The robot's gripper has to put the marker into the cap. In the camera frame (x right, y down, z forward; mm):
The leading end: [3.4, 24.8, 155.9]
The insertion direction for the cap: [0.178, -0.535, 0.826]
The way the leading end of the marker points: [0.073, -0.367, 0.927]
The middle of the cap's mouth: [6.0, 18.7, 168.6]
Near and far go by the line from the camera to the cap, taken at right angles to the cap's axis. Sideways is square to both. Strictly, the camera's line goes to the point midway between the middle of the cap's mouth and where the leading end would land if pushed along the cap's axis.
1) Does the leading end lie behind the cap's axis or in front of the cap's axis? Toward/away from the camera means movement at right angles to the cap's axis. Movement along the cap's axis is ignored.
in front
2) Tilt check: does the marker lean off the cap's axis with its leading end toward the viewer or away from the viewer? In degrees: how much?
12 degrees away
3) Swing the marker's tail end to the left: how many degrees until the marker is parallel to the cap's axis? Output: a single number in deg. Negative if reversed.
4
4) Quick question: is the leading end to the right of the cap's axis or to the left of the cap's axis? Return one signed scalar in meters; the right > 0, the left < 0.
0.000
